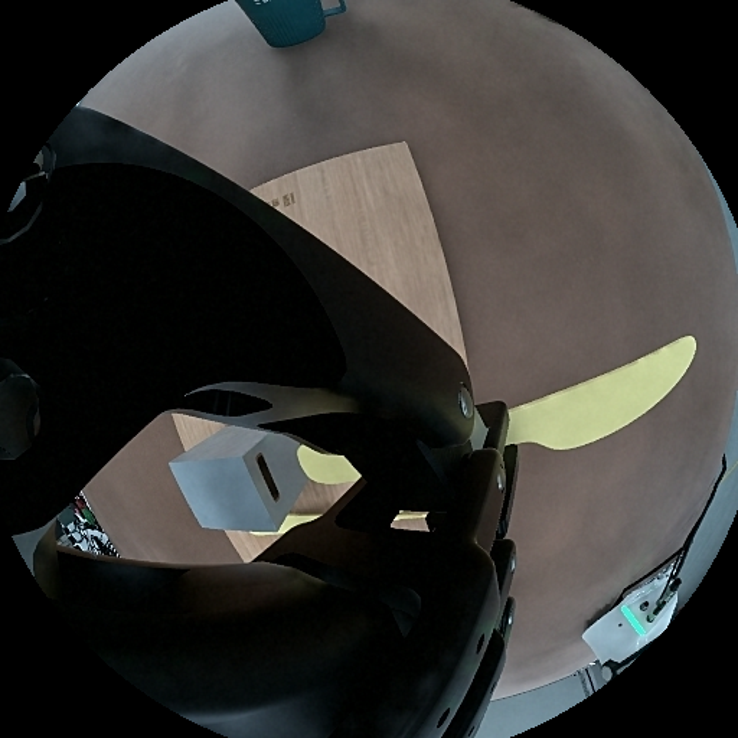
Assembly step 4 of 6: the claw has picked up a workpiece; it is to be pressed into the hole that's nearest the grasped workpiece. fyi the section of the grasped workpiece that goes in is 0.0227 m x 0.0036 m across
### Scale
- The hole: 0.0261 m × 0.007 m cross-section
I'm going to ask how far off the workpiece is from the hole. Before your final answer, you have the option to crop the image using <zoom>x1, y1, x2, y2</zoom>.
<zoom>190, 360, 350, 520</zoom>
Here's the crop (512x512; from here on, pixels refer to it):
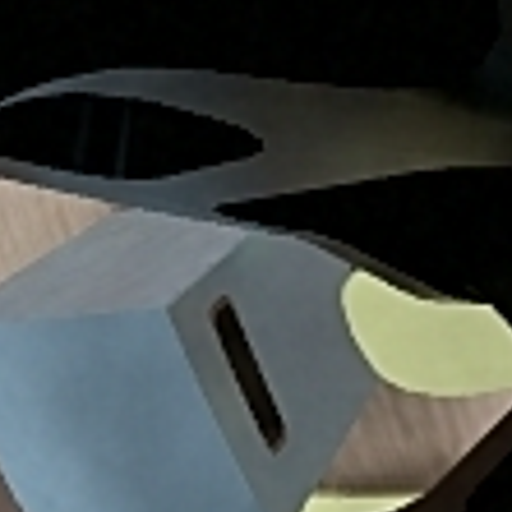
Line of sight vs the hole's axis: 56.1 degrees
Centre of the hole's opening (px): (249,377)
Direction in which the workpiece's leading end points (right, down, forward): [-0.87, 0.29, 0.40]

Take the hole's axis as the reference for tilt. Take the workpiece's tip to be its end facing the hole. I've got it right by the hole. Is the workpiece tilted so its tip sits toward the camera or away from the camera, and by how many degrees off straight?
Tip away from the camera, 15.6°

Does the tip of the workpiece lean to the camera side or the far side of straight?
It leans to the far side, by 15.6°.

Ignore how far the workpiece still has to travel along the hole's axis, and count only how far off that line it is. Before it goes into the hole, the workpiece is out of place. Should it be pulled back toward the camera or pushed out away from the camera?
Pushed out

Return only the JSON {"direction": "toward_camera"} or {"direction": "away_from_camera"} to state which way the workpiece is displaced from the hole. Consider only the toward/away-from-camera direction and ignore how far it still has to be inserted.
{"direction": "toward_camera"}
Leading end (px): (357,335)

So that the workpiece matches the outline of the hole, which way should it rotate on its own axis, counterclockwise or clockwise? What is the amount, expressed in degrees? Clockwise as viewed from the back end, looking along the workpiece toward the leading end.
1.0 degrees clockwise
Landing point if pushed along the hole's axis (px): (217,350)
